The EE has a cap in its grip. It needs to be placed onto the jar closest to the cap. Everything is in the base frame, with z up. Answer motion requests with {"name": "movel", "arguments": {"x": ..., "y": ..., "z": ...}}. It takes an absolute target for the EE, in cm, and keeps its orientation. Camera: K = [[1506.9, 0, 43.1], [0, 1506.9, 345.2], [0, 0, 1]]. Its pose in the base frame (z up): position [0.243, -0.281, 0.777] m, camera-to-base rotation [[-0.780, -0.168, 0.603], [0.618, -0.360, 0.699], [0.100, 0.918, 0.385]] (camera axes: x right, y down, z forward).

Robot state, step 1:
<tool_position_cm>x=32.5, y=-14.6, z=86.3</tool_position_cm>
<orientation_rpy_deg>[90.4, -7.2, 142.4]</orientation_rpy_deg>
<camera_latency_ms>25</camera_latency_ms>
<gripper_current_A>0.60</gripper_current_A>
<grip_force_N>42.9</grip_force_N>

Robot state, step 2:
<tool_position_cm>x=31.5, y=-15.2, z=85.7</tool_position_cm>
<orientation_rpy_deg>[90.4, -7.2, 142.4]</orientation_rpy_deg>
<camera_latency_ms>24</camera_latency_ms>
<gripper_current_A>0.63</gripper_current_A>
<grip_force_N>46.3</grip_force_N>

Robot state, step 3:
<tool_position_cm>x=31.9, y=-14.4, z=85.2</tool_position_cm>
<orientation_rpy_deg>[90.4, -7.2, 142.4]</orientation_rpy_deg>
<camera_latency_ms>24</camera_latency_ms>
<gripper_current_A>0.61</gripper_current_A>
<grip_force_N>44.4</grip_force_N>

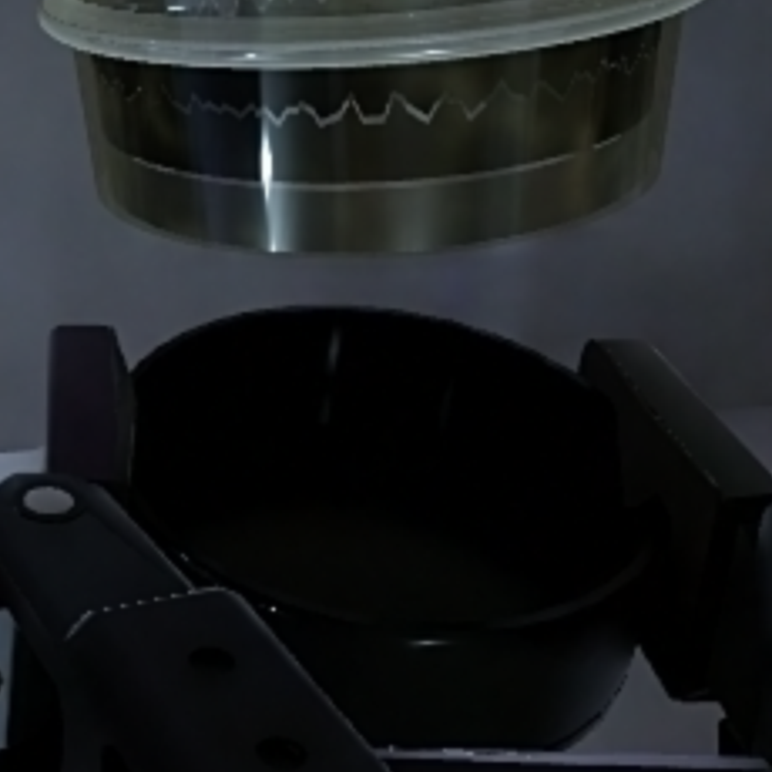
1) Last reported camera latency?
24 ms
